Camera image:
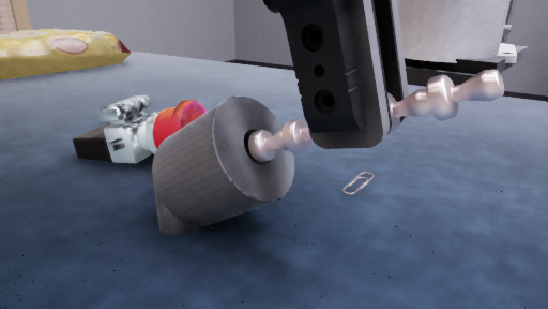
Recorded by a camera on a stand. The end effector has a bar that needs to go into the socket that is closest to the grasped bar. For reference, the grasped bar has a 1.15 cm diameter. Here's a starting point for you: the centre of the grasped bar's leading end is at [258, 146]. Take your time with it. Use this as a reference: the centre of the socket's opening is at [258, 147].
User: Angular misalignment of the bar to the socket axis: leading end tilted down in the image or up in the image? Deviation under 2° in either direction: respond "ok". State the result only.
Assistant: Up

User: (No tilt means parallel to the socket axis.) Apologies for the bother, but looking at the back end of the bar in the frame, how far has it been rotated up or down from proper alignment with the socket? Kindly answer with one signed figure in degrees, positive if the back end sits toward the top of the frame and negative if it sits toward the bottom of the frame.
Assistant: -9°

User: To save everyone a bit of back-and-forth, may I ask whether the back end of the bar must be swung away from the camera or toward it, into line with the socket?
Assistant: Away

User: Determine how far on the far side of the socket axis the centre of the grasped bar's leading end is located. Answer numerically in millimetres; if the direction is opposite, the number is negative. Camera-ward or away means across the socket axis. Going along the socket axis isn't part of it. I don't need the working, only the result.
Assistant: -2.7

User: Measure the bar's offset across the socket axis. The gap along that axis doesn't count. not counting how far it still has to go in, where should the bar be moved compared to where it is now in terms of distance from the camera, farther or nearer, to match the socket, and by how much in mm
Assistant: farther, 2.7 mm
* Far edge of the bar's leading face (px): [267, 142]
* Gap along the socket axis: 2.3 mm
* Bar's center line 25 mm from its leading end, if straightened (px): [311, 120]
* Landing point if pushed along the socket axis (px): [253, 149]
